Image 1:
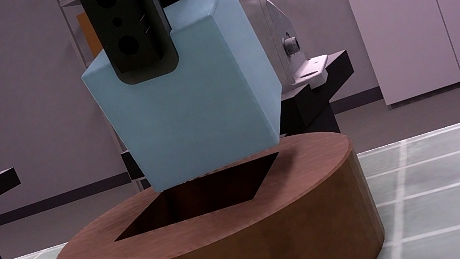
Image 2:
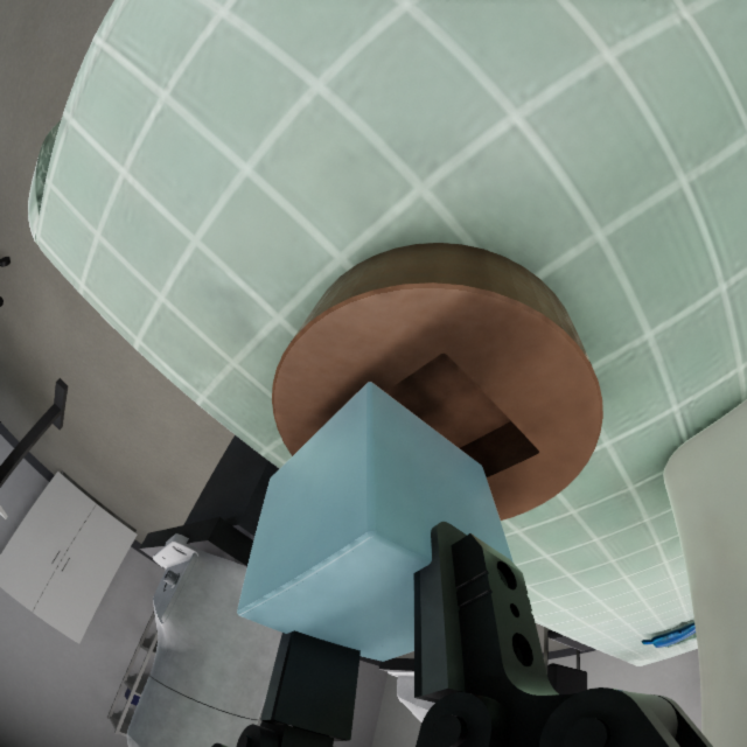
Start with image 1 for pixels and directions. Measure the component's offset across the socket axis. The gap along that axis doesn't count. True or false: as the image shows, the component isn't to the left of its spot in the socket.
True
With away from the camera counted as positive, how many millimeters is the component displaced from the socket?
7.4 mm
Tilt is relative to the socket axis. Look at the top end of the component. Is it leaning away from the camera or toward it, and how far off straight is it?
Toward the camera, 13 degrees
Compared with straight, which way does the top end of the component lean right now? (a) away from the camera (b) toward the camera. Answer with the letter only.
b
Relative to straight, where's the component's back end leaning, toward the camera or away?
It's leaning toward the camera.
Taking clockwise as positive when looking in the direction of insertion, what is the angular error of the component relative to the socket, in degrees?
-2°
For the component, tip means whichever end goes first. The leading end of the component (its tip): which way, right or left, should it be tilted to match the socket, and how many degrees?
Left, 7°
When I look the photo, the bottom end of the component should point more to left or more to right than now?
left
